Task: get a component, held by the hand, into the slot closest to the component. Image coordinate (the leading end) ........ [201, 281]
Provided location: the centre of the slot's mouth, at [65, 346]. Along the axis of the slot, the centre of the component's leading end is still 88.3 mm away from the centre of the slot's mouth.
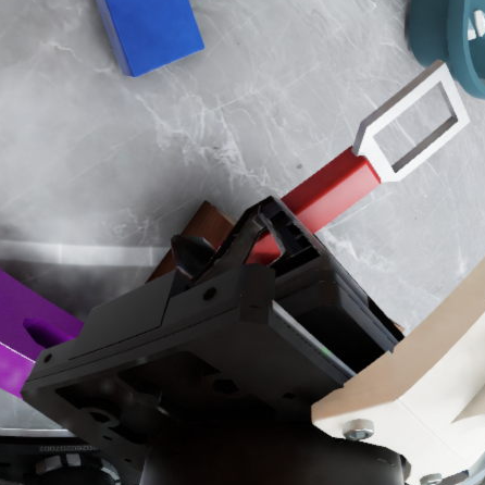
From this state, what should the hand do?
Tilt the component's rear end 7° nearer to the camera, pivoting on its leading end. Move the component 6.6 mm toward the top of the picture. Then push it straight in.
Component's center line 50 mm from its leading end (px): [303, 211]
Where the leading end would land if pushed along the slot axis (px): [72, 357]
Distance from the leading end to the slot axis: 6.6 mm
